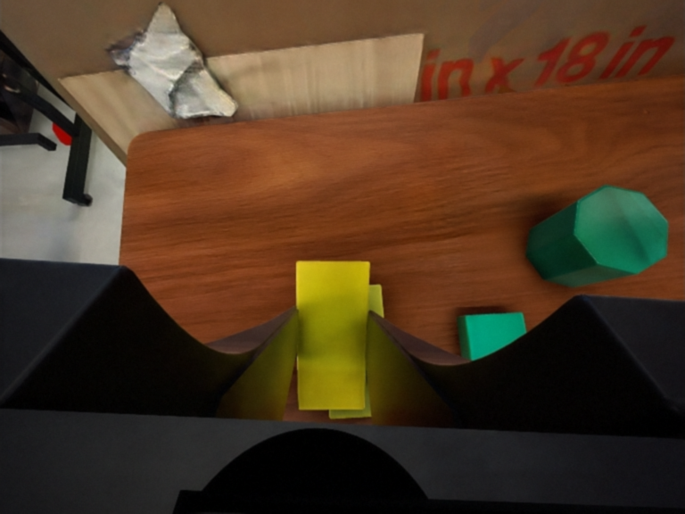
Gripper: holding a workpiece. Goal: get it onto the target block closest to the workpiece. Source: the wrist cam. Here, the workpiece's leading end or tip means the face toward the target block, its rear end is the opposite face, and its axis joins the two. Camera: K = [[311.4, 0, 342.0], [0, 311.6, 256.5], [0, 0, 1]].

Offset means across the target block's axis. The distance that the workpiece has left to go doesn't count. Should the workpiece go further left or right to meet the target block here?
right
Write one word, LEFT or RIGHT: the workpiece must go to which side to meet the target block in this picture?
RIGHT
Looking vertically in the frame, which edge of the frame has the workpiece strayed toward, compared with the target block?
The top edge
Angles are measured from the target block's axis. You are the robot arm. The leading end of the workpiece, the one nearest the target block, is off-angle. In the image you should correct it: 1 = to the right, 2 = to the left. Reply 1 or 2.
1
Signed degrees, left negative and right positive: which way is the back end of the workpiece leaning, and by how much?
+4.3°
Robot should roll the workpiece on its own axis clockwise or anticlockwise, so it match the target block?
anticlockwise
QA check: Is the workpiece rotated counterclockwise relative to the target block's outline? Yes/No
No
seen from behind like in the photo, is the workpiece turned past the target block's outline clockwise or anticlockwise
clockwise
